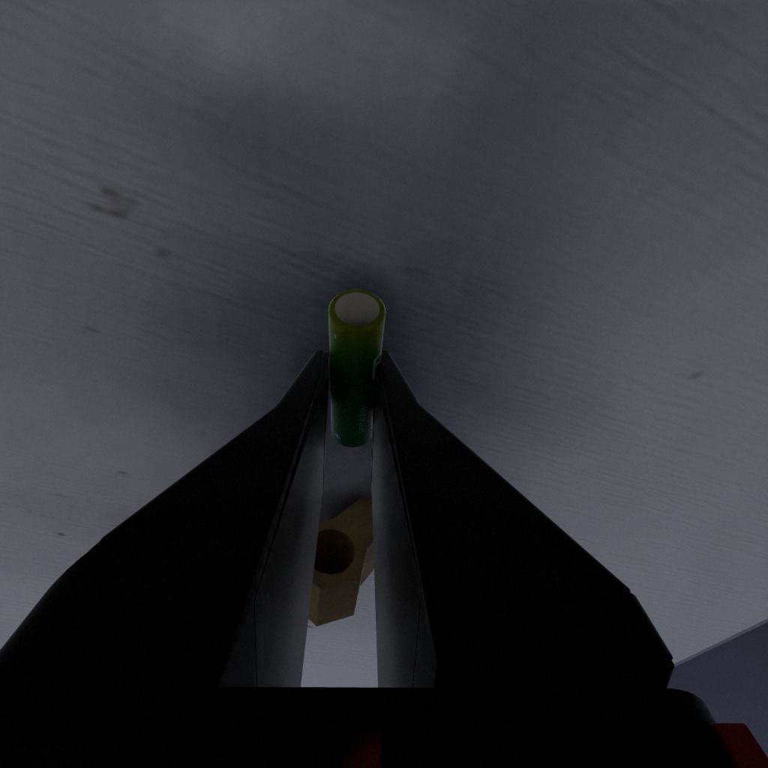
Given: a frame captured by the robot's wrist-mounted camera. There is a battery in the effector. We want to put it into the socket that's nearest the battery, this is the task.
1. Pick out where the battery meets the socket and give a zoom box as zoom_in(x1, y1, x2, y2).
zoom_in(220, 300, 590, 670)
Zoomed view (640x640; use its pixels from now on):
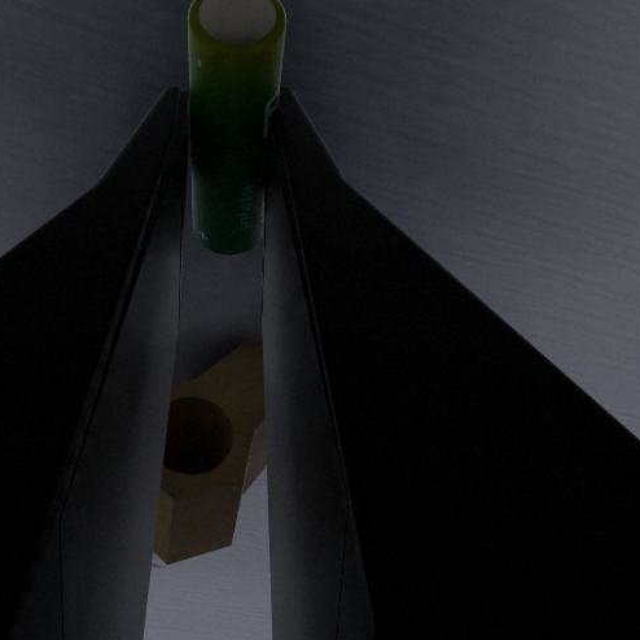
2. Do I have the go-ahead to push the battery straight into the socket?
No. Tilt the battery's back end 3° to the right and 12° away from the viewer, pivoting on its leading end. Shift the battery 2.1 mm to the left and 6.7 mm toward the viewer. Then slide it straight in.
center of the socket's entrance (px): [191, 434]
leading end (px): [229, 228]
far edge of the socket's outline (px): [196, 397]
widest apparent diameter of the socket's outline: 85 px
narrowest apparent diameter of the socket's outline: 77 px
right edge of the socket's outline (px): [233, 438]
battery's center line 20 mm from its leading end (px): [232, 148]
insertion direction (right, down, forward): [-0.12, 0.72, 0.68]
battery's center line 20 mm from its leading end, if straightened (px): [242, 124]
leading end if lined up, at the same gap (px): [210, 263]
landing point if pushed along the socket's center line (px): [207, 400]
